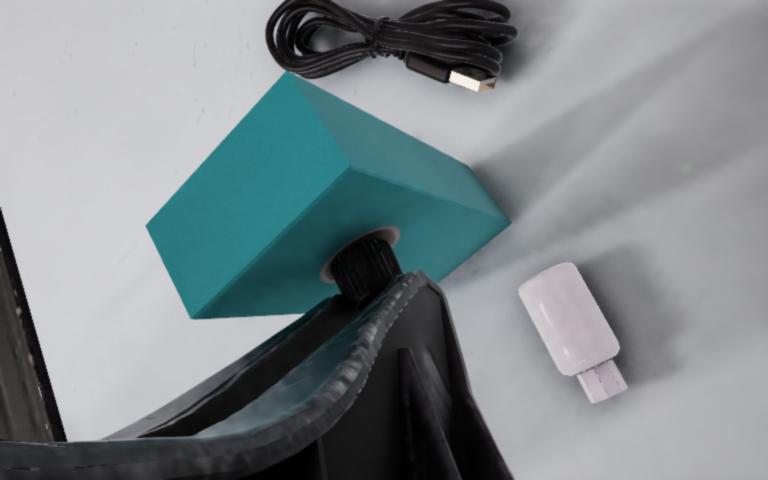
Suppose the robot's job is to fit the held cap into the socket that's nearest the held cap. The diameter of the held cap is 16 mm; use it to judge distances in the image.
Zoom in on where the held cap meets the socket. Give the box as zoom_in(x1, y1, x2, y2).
zoom_in(270, 140, 450, 320)
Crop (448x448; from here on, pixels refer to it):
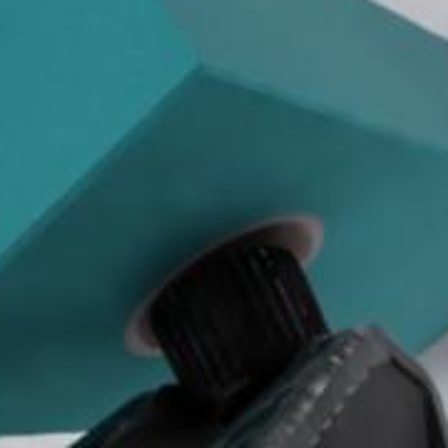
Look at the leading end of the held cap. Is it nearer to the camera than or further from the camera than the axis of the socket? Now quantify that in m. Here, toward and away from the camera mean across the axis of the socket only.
0.009 m nearer
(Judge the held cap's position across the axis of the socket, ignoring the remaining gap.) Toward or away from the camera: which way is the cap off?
Toward the camera
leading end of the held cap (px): [221, 288]
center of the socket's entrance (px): [226, 287]
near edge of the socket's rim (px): [205, 254]
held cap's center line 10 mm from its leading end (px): [263, 374]
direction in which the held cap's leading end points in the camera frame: [-0.42, -0.83, 0.37]
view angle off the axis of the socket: 69°
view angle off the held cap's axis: 69°
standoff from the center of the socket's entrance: 0.003 m
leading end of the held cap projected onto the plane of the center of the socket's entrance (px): [204, 261]
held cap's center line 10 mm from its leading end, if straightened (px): [273, 369]
